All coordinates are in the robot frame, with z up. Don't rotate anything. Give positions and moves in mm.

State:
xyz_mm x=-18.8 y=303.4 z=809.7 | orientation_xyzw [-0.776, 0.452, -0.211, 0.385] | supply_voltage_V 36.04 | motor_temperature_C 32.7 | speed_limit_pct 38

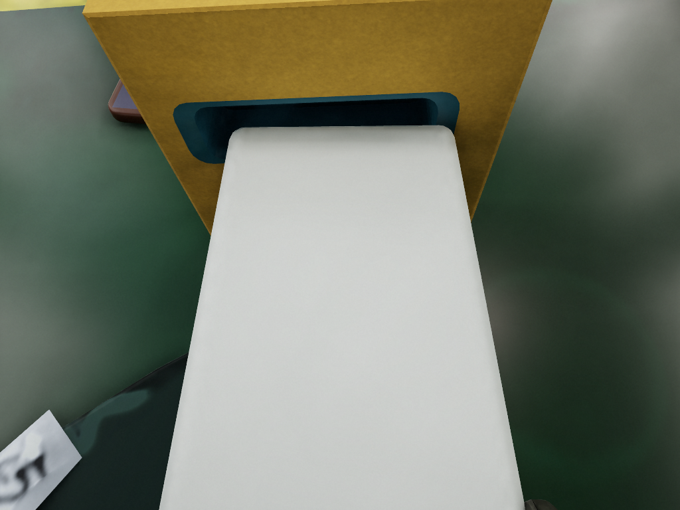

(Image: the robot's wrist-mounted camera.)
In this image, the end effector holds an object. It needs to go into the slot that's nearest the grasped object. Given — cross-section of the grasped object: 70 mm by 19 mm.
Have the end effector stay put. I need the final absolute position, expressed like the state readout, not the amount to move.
x=-18.8 y=303.4 z=809.7
